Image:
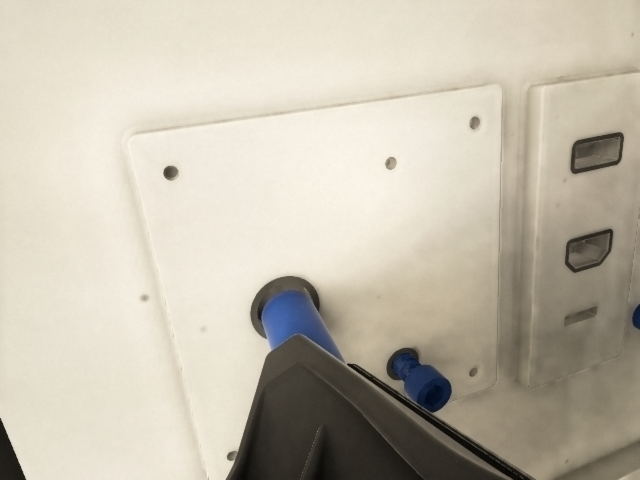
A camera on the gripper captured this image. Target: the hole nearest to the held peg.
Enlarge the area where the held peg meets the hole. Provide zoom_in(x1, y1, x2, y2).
zoom_in(230, 250, 350, 370)
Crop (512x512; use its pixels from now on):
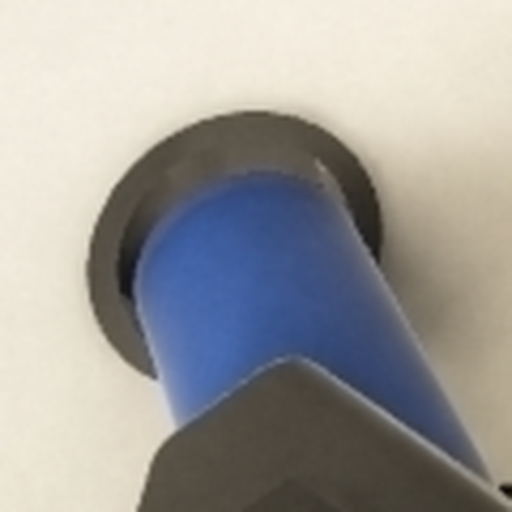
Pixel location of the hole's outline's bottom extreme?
(241, 365)
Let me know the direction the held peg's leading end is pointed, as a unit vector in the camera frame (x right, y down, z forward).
[-0.28, -0.36, 0.89]
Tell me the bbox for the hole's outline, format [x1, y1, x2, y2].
[117, 140, 355, 367]
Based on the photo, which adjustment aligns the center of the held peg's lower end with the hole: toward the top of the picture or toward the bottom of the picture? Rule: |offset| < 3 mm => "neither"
neither
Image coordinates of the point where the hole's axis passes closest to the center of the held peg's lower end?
(247, 269)
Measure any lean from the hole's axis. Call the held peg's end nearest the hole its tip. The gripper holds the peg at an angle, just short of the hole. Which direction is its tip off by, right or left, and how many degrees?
Right, 4 degrees
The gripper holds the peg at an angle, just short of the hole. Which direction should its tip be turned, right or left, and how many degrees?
Left, 4 degrees
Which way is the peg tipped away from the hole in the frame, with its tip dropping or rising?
rising
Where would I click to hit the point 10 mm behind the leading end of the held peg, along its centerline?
(281, 350)
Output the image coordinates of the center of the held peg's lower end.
(247, 271)
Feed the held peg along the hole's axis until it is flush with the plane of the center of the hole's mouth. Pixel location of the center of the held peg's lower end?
(238, 257)
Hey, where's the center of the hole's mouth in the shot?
(238, 255)
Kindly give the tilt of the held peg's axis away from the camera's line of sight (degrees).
33 deg
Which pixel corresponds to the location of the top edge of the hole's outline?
(235, 140)
